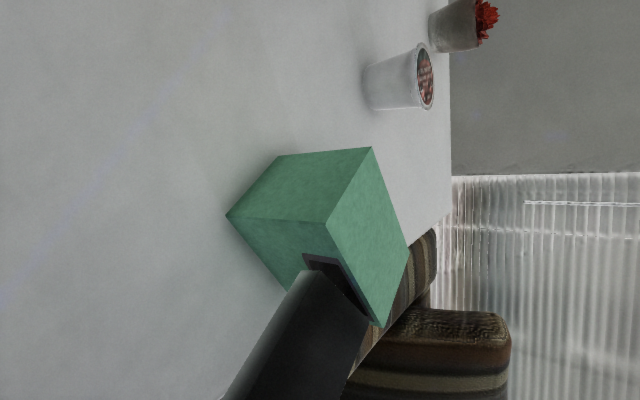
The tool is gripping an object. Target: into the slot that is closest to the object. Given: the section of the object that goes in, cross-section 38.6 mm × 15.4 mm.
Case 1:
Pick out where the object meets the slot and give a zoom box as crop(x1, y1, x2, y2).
crop(240, 190, 450, 400)
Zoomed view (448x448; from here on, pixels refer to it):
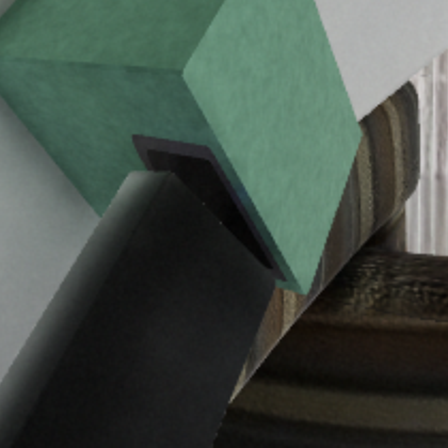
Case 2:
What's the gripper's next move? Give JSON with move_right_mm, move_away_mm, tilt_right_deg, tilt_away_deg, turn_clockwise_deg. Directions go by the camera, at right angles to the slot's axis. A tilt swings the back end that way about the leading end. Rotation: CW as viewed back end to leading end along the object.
{"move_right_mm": -0.1, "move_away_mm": -0.2, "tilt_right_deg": 1, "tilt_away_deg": -2, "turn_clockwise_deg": 16}
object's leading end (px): (203, 224)
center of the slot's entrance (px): (209, 211)
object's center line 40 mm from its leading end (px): (103, 419)
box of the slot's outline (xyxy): [138, 147, 274, 270]
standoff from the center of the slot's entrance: 3.2 mm
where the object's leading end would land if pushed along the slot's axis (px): (209, 211)
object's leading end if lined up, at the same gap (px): (203, 224)
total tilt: 2°
